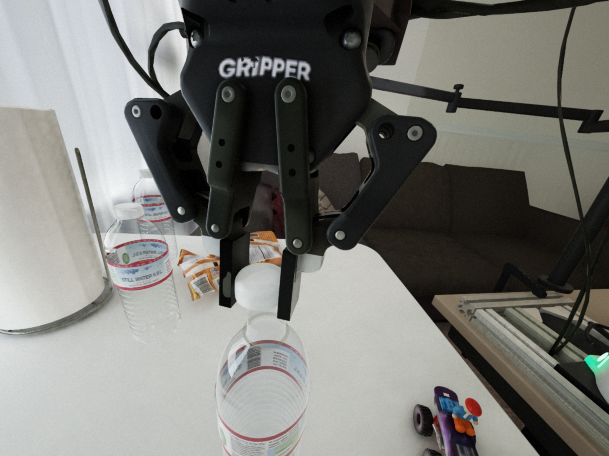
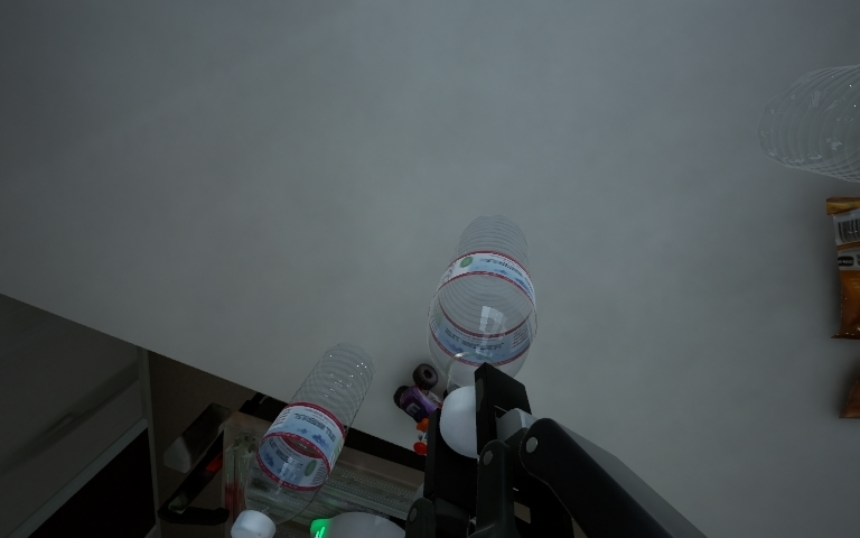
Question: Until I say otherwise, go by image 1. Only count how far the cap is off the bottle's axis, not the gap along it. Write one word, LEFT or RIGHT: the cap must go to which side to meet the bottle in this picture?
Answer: RIGHT
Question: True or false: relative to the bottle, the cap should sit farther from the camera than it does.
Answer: False
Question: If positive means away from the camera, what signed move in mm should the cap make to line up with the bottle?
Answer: -3 mm
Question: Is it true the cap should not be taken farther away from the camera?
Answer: Yes
